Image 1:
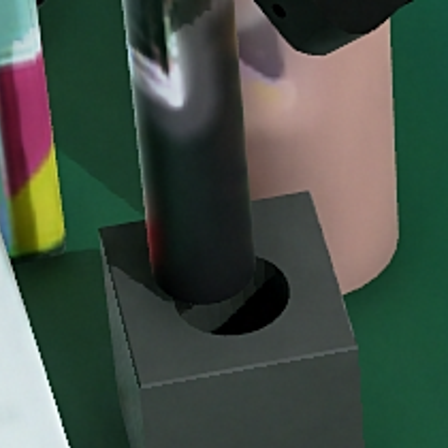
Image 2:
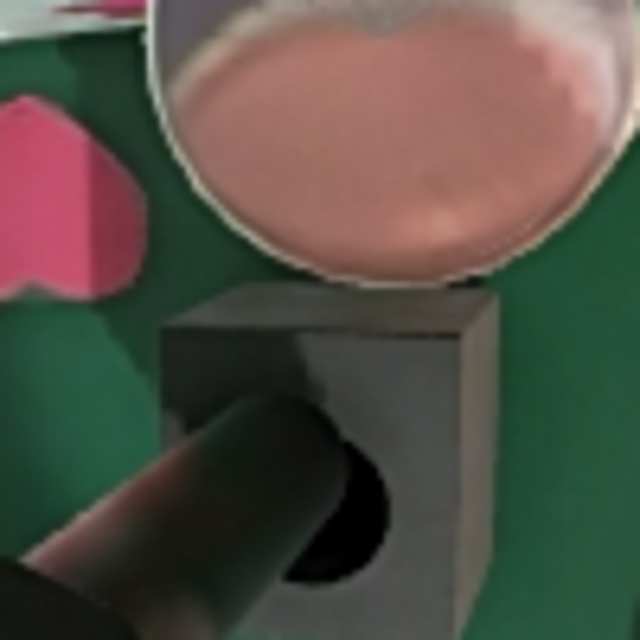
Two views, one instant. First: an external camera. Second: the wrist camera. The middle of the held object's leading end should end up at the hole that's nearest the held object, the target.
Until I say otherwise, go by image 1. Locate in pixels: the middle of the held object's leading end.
[204, 270]
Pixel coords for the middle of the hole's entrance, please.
[231, 294]
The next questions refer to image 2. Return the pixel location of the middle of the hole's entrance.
[309, 508]
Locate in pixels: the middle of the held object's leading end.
[279, 462]
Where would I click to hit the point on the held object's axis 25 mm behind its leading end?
[228, 511]
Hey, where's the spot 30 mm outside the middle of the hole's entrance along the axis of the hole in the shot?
[251, 575]
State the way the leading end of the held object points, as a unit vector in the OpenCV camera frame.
[0.35, -0.28, 0.89]
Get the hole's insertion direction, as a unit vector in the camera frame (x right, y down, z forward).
[0.35, -0.29, 0.89]
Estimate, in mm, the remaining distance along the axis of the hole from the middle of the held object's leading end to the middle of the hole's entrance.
1.1 mm
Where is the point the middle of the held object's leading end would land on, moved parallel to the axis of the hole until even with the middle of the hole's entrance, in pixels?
[281, 460]
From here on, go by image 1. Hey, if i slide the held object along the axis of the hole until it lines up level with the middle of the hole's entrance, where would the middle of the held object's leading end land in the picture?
[204, 274]
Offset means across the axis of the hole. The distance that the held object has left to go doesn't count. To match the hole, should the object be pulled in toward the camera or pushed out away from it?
Pulled in
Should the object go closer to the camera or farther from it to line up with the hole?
Closer
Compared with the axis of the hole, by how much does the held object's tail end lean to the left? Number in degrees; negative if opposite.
0
